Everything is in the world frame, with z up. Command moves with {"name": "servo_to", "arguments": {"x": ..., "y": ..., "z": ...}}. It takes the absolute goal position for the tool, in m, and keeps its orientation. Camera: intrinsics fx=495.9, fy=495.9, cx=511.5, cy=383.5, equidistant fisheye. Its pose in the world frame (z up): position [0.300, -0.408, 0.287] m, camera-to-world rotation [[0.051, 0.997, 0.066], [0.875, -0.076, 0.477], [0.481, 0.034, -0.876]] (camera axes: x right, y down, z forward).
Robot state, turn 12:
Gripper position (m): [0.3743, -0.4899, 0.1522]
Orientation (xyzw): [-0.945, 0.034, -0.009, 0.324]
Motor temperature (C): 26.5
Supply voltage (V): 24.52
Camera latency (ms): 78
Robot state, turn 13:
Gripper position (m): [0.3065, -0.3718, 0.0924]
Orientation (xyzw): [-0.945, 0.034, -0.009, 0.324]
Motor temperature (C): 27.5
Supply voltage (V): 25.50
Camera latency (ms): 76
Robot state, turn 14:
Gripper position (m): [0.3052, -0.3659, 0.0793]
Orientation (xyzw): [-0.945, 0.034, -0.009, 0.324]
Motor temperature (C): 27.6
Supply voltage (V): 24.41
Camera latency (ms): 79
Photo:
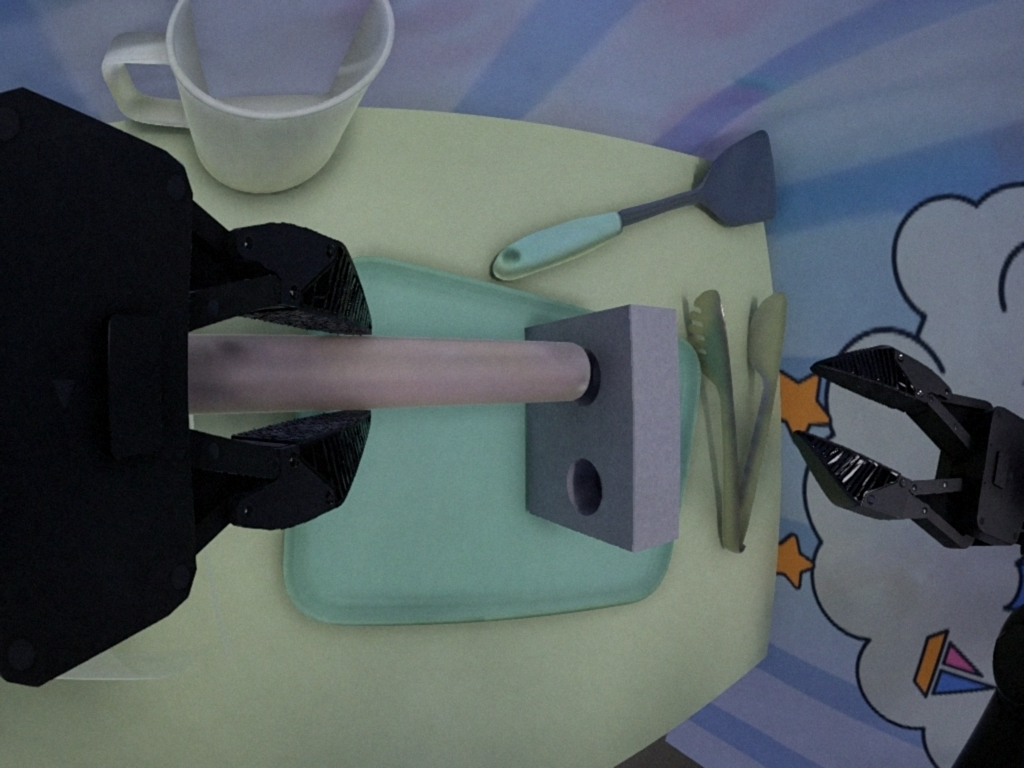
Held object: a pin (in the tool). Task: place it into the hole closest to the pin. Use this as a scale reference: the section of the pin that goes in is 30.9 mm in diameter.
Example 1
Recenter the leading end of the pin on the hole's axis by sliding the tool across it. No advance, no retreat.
{"name": "servo_to", "arguments": {"x": 0.3085, "y": -0.3661, "z": 0.0683}}
